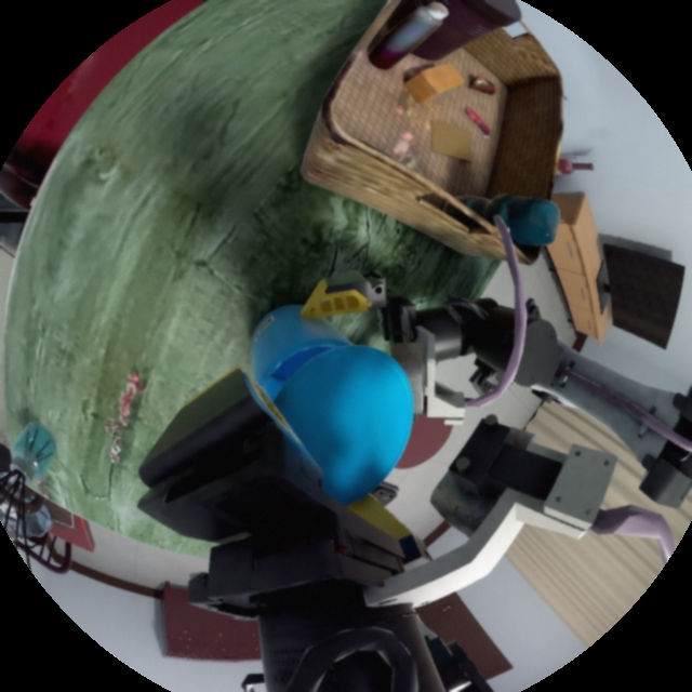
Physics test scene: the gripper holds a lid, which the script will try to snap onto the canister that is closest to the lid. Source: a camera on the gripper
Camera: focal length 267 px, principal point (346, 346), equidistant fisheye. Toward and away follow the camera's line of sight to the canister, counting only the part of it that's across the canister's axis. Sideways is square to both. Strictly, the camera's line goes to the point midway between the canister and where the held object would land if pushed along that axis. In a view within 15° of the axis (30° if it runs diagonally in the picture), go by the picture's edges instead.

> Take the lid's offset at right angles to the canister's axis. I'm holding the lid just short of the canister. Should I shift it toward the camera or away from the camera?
I should shift it away from the camera.
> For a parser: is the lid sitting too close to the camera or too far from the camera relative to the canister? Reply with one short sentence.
It is too close to the camera.
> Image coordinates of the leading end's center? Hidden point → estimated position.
(347, 433)
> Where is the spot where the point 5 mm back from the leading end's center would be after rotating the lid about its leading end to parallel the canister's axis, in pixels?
(350, 439)
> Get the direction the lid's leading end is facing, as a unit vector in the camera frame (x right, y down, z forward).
[-0.57, -0.12, 0.81]
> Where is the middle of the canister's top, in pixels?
(319, 397)
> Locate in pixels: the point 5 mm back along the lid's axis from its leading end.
(352, 436)
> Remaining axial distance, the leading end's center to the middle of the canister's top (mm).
62.3 mm
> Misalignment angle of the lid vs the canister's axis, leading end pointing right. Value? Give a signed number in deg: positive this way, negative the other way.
-18
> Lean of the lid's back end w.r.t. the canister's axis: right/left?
right
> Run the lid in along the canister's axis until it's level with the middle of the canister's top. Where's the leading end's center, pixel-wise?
(318, 381)
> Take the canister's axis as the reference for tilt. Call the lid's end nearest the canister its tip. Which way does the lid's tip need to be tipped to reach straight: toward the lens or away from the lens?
Toward the lens, by 6°.
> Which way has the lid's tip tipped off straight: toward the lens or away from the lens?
Away from the lens, by 6°.
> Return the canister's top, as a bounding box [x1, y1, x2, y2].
[261, 343, 371, 441]
